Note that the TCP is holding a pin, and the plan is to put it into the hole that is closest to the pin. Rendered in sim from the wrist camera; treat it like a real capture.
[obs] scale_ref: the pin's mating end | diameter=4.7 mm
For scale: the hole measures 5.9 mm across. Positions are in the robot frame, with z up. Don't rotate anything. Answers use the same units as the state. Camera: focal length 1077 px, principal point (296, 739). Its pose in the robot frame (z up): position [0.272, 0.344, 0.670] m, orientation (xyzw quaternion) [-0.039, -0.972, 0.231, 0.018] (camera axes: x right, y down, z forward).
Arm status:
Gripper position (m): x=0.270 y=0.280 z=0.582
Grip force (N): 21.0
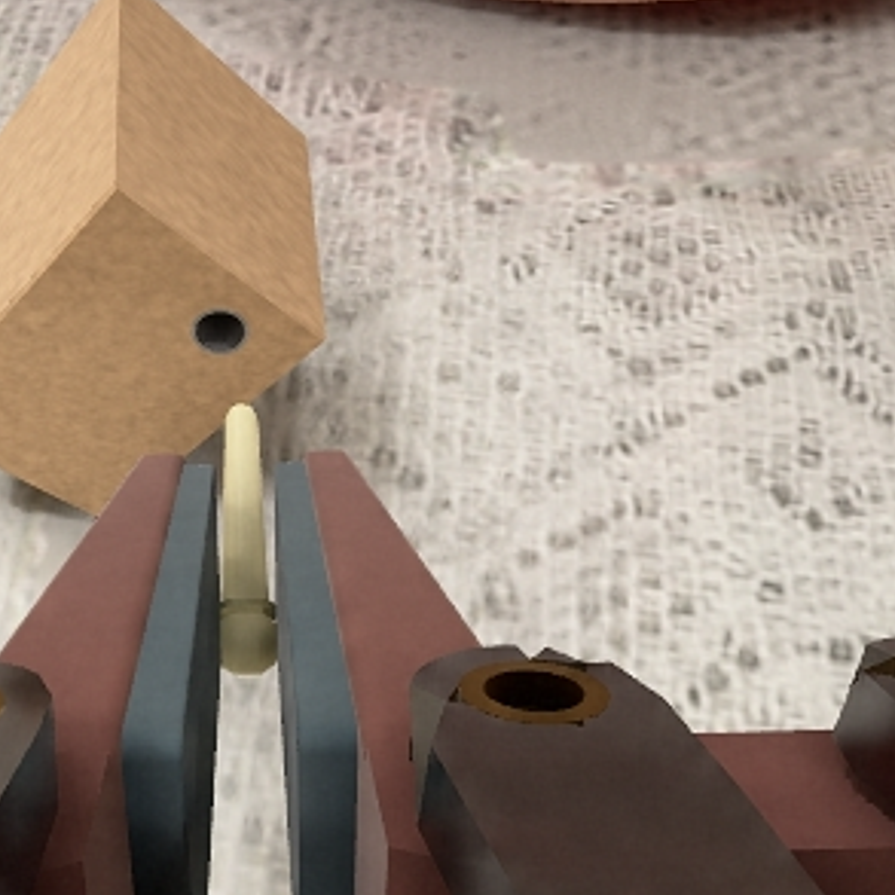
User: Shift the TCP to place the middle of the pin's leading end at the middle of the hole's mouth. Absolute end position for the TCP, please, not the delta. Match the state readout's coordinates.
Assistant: x=0.272 y=0.264 z=0.579
